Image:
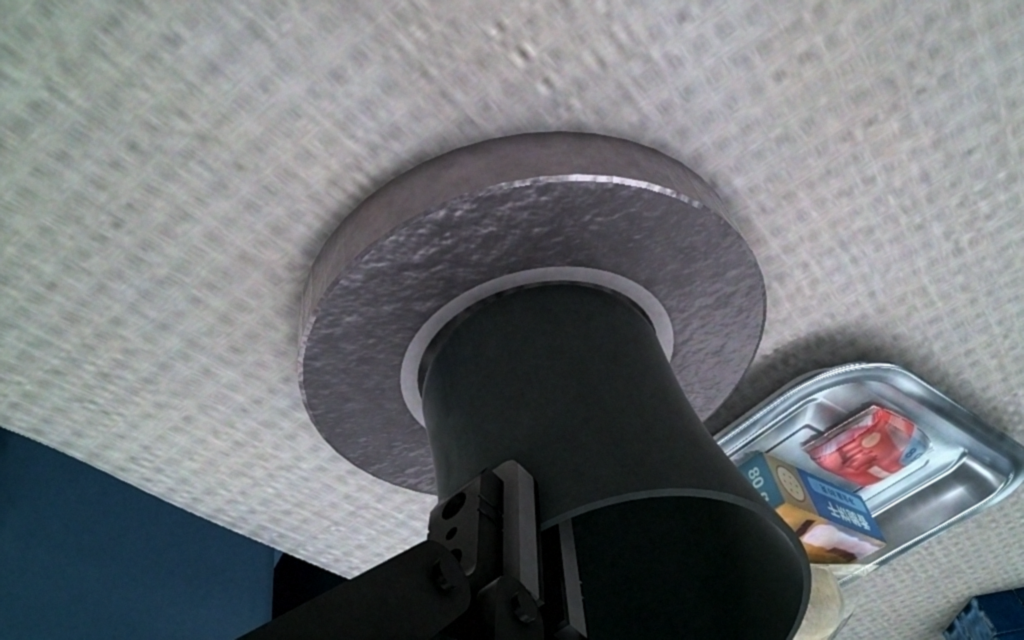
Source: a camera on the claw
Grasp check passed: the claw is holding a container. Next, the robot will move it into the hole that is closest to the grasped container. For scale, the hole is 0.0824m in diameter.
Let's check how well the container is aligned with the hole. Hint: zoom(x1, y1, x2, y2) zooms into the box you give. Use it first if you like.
zoom(300, 70, 870, 640)
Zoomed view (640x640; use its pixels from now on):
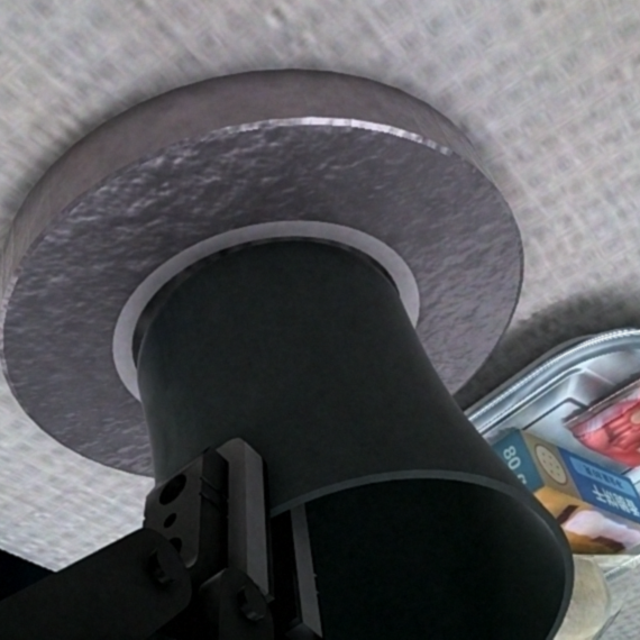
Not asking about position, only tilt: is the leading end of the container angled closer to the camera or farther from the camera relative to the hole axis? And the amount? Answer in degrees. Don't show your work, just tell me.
13° farther
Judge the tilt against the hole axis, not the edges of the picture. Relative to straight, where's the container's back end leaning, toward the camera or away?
It's leaning toward the camera.
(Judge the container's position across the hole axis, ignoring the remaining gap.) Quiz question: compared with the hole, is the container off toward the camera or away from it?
Toward it
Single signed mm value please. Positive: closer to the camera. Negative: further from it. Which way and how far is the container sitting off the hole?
1.2
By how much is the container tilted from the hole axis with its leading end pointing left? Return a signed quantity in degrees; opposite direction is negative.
4
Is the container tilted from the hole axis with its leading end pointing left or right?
Left
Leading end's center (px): (274, 358)
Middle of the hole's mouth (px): (268, 337)
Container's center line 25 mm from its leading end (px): (294, 412)
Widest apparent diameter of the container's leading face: 272 px
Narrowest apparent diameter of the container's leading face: 215 px
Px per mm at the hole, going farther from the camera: 2.1
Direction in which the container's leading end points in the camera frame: [-0.19, -0.51, 0.84]
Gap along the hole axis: 9.4 mm
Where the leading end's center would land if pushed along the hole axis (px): (268, 334)
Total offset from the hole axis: 1.2 mm
